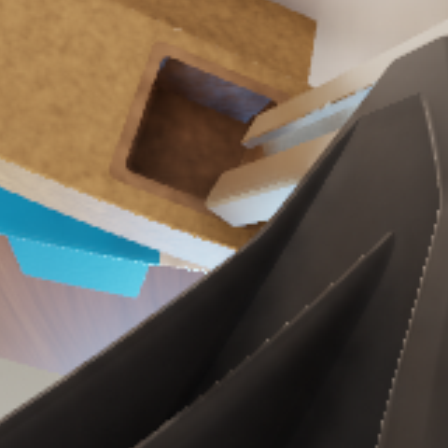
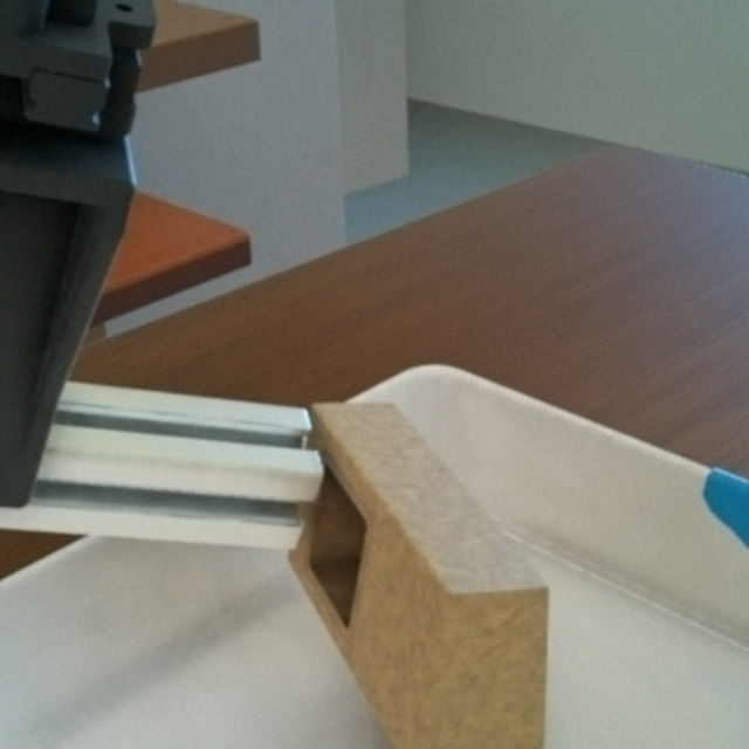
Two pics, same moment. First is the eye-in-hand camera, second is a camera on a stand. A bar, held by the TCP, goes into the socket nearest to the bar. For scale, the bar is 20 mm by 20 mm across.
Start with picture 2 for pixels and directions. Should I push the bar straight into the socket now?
No. Swing the bar's tail end 7° toward the bottom of the picture, pivoting on its leading end. Roll it 13° counterclockwise, as seen from its tail end. Move the bar 12.9 mm toward the bottom of the picture and 8.8 mm to the near side. Then slide it straight in.
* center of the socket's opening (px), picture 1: (205, 134)
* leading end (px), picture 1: (277, 189)
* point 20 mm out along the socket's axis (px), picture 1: (245, 96)
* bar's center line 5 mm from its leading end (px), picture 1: (290, 186)
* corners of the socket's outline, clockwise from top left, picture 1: (163, 53), (279, 102), (249, 216), (123, 168)
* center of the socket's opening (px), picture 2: (336, 544)
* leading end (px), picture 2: (299, 478)
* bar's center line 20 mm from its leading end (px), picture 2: (199, 469)
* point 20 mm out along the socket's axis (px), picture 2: (234, 551)
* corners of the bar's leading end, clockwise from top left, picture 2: (304, 406), (324, 475), (293, 552), (276, 481)
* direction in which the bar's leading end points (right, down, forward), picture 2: [0.92, 0.12, 0.36]
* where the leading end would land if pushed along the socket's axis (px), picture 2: (317, 478)
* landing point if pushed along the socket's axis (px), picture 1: (269, 195)
